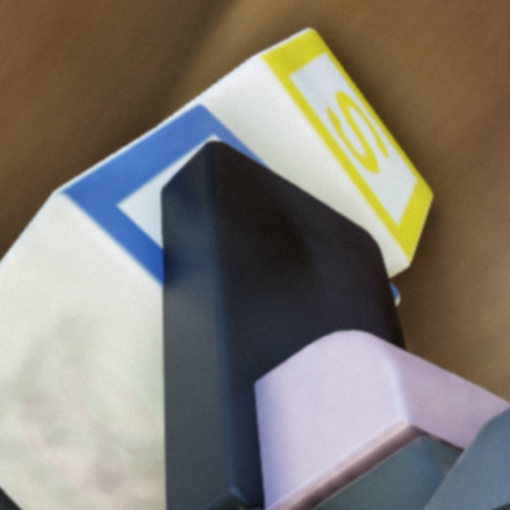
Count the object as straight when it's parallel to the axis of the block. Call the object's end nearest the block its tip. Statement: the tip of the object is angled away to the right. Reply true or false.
true
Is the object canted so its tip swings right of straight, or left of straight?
Right
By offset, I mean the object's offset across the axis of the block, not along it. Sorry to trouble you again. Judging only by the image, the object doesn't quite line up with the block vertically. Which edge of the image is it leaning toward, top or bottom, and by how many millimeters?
Bottom, 5 mm
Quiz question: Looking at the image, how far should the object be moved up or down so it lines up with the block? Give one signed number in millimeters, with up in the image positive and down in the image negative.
+5 mm
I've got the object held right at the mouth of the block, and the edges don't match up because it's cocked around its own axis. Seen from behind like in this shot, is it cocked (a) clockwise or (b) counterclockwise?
b
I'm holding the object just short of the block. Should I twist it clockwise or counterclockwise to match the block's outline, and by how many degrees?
Clockwise, 11 degrees.
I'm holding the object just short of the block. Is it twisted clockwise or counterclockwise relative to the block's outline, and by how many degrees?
Counterclockwise, 11 degrees.
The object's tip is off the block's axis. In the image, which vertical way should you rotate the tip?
Down
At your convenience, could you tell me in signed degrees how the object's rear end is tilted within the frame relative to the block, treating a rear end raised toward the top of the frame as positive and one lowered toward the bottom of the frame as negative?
-5°
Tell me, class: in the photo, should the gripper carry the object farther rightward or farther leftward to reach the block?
It should carry it farther rightward.
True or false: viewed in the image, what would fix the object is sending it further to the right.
True
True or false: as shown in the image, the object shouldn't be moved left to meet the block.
True
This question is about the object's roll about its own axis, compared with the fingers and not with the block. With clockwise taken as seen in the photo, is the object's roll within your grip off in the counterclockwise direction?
Yes
